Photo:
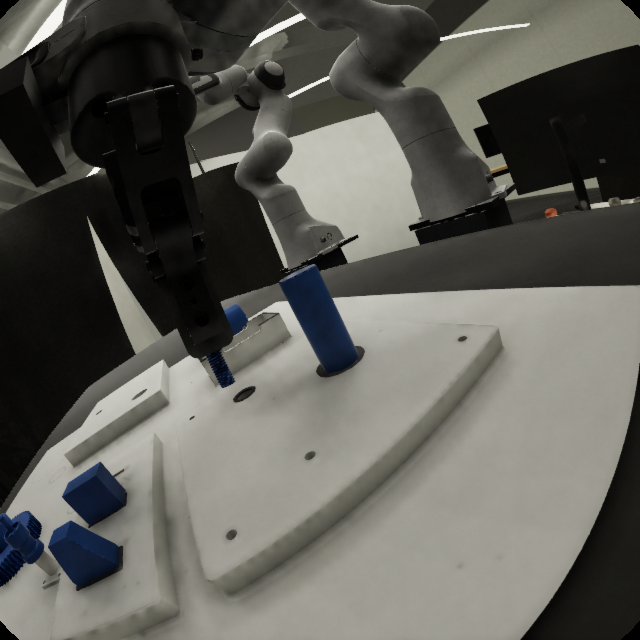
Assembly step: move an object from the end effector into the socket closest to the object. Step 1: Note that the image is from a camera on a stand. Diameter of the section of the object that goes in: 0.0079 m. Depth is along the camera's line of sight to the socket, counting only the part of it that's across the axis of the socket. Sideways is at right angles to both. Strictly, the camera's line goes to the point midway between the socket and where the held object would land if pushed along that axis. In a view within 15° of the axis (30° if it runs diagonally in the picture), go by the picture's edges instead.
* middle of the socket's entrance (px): (244, 394)
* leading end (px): (228, 384)
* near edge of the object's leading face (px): (229, 385)
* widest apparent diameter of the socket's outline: 18 px
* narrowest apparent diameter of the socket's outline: 6 px
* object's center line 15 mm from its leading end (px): (214, 356)
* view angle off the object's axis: 79 degrees
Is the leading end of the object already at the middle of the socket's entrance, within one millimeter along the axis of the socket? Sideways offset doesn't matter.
no
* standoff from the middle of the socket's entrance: 6.9 mm
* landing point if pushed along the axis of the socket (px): (235, 395)
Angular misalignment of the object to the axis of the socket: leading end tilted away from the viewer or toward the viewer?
toward
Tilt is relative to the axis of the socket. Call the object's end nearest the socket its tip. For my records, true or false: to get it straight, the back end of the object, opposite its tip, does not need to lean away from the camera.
True
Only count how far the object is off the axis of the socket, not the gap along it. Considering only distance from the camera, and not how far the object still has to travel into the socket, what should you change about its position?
Move it closer to the camera
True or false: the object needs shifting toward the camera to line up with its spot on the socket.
True
